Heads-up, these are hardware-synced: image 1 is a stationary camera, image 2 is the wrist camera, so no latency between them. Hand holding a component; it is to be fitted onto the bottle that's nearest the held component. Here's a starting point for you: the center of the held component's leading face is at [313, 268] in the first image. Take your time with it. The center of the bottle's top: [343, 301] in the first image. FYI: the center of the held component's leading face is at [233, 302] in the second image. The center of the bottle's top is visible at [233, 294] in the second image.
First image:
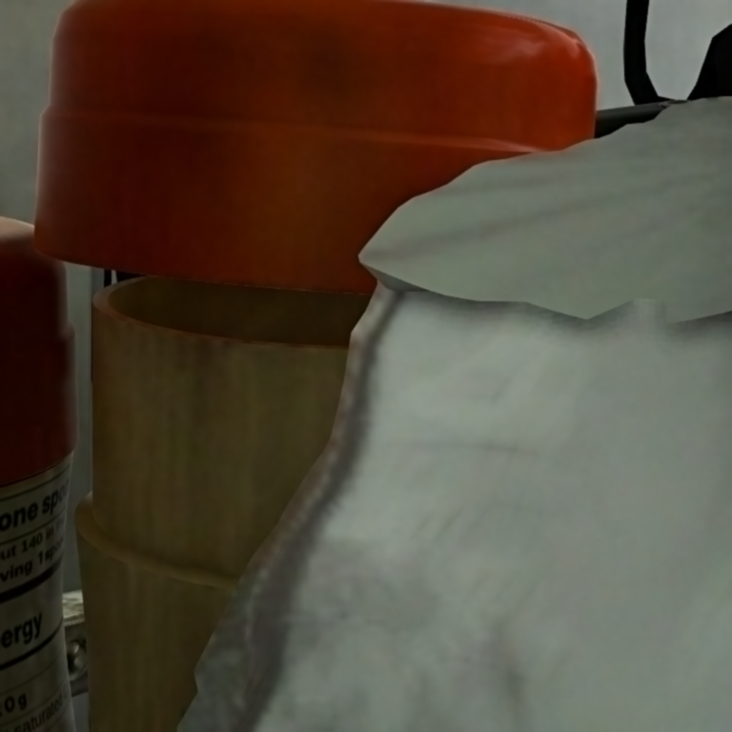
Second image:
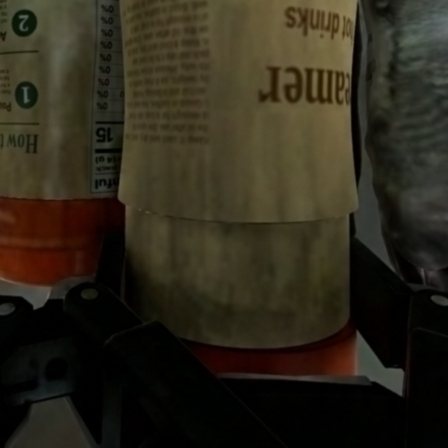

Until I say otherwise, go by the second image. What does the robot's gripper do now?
Tilt the component's rear end 5 deg further from the camera, pivoting on its leading end. Shift the component 6.4 mm nearer to the camera. Then slide it straight on.
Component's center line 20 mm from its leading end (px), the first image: [323, 119]
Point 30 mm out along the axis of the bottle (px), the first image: [351, 82]
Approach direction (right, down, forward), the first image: [-0.04, 0.98, 0.20]
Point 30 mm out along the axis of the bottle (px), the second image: [233, 391]
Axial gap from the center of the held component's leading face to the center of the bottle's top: 5.2 mm
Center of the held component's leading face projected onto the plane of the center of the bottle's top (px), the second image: [233, 286]
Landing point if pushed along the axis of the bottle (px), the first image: [311, 305]
